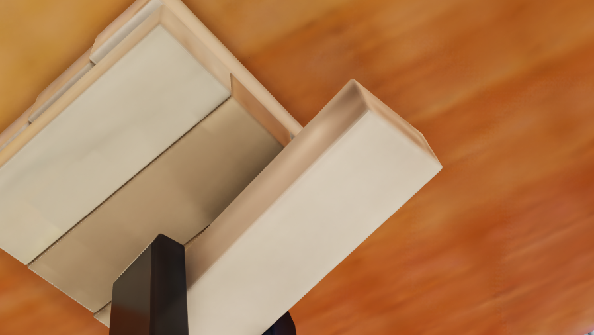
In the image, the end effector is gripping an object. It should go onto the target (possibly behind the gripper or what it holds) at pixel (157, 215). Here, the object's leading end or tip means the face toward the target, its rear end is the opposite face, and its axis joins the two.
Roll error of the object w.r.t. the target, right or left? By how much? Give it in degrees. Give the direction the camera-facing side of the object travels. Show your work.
Across its leading end, its midline runs from (183, 309) to (388, 106)
Matched to the target, that would run from (168, 300) to (402, 119)
So it's rolled about 8° left
=> left, 8°

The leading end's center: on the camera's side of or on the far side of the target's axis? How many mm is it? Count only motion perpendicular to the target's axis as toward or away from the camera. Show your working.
Leading end at (278, 215), target at (157, 215)
Gap along the axis ≈ 13.8 mm
Pushed straight on, it lands at (274, 184)
Its miss has a component of 28.2 px towards the camera
Scale that way ≈ 3.18 px/mm
Offset = 28.2 / 3.18 = 8.9 mm
=> camera's side, 8.9 mm

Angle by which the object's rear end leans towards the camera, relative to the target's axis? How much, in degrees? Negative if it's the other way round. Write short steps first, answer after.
Leading end at (278, 215)
10 mm back along its center line: (285, 241)
If it were straight, that would be at (282, 240)
The difference has a component of 1.0 px away from the camera
At about 3.47 px/mm, that's 1.0 / 3.47 = 0.3 mm
Its rear end leans asin(0.3 / 10) = 2° that way, so its leading end points towards the camera
=> -2

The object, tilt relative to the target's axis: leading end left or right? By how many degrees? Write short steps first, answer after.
Leading end at (278, 215)
10 mm back along its center line: (285, 241)
If it were straight, that would be at (282, 240)
The difference has a component of 2.6 px right
At about 4.32 px/mm, that's 2.6 / 4.32 = 0.6 mm
Its rear end leans asin(0.6 / 10) = 3° that way, so its leading end points left
=> left, 3°
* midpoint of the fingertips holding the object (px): (210, 297)
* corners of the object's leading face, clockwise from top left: (351, 76), (423, 133), (219, 327), (145, 290)
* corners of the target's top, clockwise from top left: (24, 267), (232, 94), (297, 159), (94, 316)
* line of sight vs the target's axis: 36°
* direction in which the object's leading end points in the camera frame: [-0.15, -0.54, 0.83]
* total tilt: 4°
